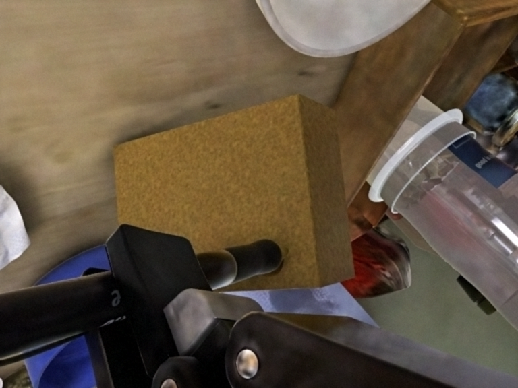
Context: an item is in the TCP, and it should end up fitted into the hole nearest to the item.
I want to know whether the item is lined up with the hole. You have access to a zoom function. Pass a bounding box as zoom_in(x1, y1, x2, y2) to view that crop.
zoom_in(180, 170, 360, 350)
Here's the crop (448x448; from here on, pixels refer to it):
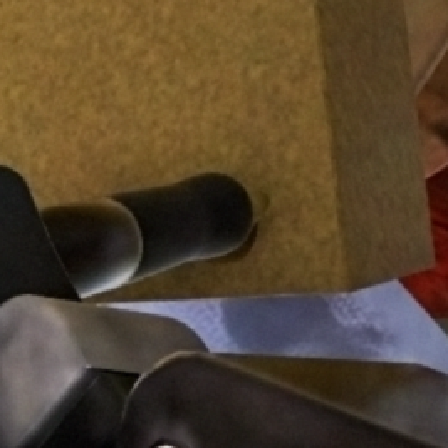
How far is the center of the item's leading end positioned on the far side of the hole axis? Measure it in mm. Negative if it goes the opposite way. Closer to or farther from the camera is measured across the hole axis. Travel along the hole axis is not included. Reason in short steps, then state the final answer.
Leading end at [262, 200], hole at [219, 222]
Gap along the axis ≈ 2.1 mm
Pushed straight in, it lands at [268, 200]
Its miss has a component of 51.6 px toward the camera
Scale that way ≈ 5.4 px/mm
Offset = 51.6 / 5.4 = 9.6 mm
=> -9.6
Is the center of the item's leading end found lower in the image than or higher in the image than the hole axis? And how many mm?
Higher, 2.5 mm
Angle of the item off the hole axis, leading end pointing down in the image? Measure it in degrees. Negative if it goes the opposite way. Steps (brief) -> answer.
Leading end at [262, 200]
50 mm back along its center line: [85, 247]
If it were straight, that would be at [63, 226]
The difference has a component of 24.0 px down in the image
At about 8.29 px/mm, that's 24.0 / 8.29 = 2.9 mm
Its back end leans asin(2.9 / 50) = 3° that way, so its leading end points up in the image
=> -3
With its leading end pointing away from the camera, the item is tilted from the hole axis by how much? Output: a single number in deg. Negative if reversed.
3
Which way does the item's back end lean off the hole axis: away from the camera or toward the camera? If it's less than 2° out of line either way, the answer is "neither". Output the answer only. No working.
Toward
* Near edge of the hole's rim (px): [257, 217]
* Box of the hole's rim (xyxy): [183, 179, 257, 265]
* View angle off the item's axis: 26°
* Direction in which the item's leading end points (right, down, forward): [0.47, -0.01, 0.88]
